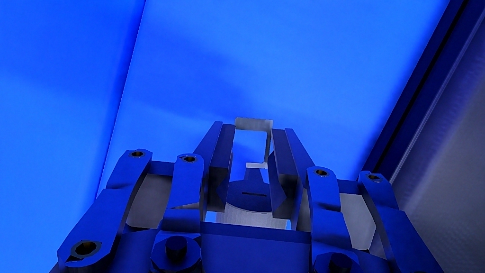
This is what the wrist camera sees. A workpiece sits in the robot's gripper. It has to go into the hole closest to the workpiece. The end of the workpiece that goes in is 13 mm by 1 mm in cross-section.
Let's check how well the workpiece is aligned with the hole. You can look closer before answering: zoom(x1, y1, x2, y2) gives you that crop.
zoom(180, 90, 300, 210)
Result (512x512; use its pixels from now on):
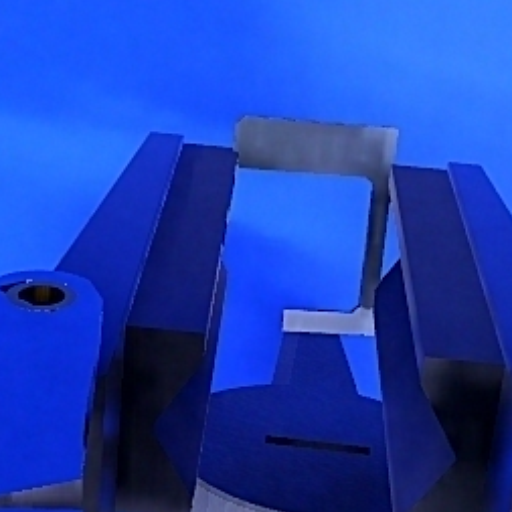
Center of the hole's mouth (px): [317, 445]
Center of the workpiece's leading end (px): [327, 332]
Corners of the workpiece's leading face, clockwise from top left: [281, 328], [372, 333], [374, 335], [282, 330]
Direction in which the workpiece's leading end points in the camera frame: [-0.10, 0.98, 0.17]
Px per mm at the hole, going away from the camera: 3.1

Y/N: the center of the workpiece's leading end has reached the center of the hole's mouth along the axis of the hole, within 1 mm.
No
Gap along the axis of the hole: 14.8 mm
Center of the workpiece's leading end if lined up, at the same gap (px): [331, 344]
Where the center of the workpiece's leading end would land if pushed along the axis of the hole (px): [314, 430]
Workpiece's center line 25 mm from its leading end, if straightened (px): [351, 156]

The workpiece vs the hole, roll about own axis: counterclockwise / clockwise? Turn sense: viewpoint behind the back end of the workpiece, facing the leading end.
Counterclockwise

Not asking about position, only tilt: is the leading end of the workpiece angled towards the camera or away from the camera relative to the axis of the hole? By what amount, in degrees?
Towards, 4 degrees

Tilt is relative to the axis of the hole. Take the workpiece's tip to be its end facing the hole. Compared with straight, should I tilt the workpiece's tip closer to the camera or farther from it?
Farther from the camera.

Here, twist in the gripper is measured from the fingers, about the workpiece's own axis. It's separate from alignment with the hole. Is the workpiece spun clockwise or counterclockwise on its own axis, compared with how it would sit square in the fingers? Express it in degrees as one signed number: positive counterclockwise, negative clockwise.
10

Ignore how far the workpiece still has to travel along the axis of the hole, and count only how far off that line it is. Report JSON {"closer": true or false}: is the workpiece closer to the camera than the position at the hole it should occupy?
{"closer": false}

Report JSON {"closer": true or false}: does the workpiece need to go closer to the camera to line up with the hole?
{"closer": true}
